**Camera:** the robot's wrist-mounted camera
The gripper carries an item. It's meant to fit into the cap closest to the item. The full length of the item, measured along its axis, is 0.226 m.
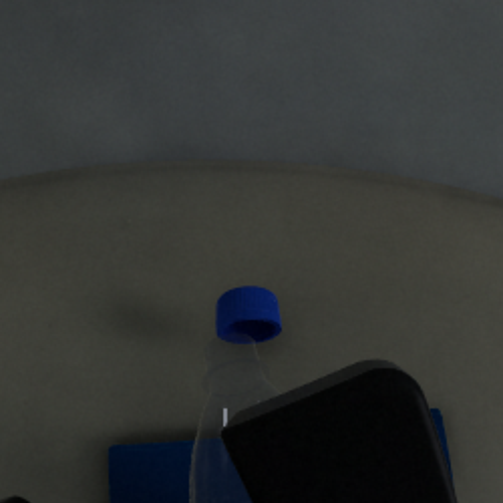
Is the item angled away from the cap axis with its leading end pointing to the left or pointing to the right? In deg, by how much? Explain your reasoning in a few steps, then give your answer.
Leading end at (229, 349)
20 mm back along its center line: (237, 385)
If it were straight, that would be at (231, 389)
The difference has a component of 7.1 px to the right
At about 2.19 px/mm, that's 7.1 / 2.19 = 3.2 mm
Its rear end leans asin(3.2 / 20) = 9° that way, so its leading end points to the left
=> Left, 9°
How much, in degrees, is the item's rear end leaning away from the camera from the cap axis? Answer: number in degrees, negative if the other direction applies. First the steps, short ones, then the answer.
If it were straight, the item would be seen about 69° from end-on
It's seen about 56° from end-on
Its rear end leans 69 - 56 = 13° nearer to the camera, so its leading end points further from the camera
=> -13
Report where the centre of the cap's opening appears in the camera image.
(249, 331)
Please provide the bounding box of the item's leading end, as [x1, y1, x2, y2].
[203, 332, 254, 363]
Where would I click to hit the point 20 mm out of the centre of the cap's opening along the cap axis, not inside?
(251, 371)
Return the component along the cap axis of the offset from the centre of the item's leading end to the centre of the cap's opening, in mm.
7.2 mm
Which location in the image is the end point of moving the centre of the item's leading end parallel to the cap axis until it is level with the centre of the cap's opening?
(228, 335)
